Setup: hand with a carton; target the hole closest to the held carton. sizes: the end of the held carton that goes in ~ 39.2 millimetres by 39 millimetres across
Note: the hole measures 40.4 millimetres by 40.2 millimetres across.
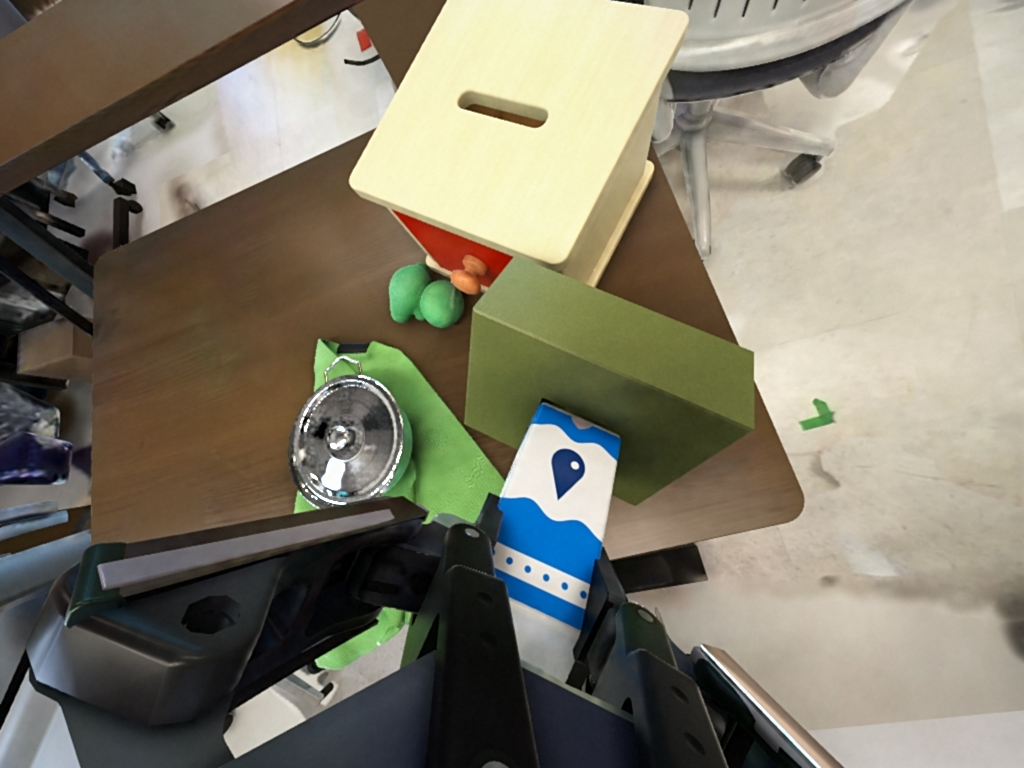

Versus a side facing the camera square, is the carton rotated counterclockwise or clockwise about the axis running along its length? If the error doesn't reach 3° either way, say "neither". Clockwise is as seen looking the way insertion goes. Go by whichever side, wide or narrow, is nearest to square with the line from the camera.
Clockwise
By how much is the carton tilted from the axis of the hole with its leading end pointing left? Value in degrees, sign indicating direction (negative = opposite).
+3
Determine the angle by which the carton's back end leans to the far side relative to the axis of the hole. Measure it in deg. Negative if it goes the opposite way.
-4
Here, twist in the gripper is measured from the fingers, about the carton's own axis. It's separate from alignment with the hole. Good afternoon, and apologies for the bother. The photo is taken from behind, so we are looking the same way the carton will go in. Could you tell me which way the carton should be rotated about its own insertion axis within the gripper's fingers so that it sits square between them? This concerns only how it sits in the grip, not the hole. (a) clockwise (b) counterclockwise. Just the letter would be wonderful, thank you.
a
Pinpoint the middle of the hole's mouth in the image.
(568, 434)
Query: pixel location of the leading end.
(567, 436)
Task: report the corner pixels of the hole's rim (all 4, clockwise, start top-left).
(540, 395), (624, 433), (593, 468), (524, 435)
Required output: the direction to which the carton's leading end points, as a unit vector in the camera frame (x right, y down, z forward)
[0.35, -0.69, 0.64]
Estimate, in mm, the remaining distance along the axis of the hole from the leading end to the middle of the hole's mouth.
2.2 mm
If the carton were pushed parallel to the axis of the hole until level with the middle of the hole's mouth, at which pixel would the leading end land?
(569, 432)
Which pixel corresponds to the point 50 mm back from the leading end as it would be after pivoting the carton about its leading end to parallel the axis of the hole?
(529, 535)
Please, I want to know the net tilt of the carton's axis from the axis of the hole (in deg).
5°
